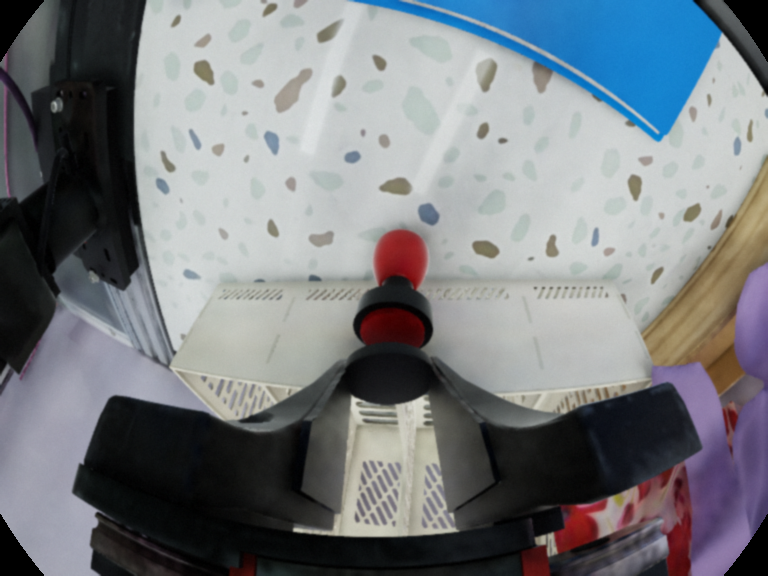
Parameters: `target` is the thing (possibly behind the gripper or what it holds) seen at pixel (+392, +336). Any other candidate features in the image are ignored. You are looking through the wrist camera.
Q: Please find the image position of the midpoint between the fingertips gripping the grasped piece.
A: (387, 347)

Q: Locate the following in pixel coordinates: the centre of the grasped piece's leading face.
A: (388, 370)

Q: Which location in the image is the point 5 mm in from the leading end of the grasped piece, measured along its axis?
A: (388, 379)

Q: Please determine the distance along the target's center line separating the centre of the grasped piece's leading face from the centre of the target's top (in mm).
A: 17.5 mm

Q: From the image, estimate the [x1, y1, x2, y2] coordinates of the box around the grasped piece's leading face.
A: [344, 341, 432, 394]

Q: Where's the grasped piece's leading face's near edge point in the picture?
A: (391, 341)

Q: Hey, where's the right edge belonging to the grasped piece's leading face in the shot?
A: (432, 371)

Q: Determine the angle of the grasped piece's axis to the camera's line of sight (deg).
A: 54°

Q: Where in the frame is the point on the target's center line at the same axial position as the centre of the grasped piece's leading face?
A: (388, 366)

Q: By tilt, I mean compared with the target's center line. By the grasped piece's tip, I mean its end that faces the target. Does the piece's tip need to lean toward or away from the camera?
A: It needs to lean toward the camera.

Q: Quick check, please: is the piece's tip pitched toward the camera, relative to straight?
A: No

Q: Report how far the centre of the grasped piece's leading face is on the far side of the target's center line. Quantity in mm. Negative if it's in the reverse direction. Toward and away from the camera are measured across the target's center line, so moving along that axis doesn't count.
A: 3.2

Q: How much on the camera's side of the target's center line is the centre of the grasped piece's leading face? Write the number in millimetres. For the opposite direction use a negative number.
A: -3.2

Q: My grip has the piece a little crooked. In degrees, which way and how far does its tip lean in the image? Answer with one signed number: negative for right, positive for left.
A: 6°

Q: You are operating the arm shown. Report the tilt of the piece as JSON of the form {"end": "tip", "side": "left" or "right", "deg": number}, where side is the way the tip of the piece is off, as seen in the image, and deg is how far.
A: {"end": "tip", "side": "left", "deg": 6}

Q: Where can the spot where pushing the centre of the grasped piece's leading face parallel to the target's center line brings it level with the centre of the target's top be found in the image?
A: (392, 340)

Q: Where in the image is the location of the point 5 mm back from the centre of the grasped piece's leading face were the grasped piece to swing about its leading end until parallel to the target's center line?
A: (387, 380)

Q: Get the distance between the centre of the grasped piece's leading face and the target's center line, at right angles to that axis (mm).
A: 3.2 mm
